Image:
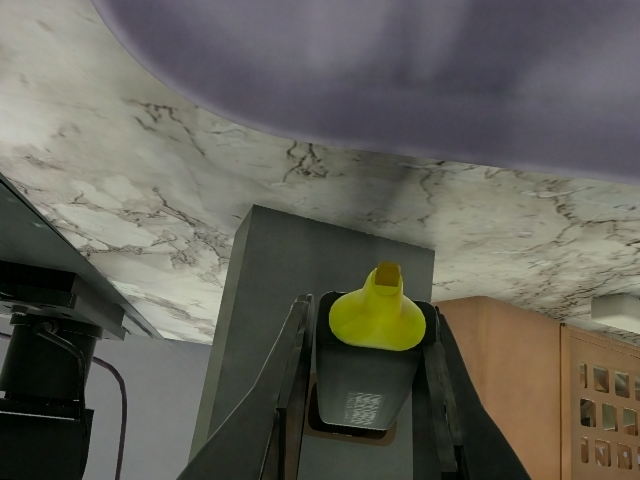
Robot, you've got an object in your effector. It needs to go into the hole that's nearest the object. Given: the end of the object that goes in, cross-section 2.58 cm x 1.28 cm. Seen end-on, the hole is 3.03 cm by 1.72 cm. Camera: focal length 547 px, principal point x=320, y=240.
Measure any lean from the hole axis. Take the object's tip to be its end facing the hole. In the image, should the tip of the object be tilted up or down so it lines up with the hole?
up
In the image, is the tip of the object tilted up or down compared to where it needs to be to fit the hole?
down
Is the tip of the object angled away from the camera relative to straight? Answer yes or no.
yes
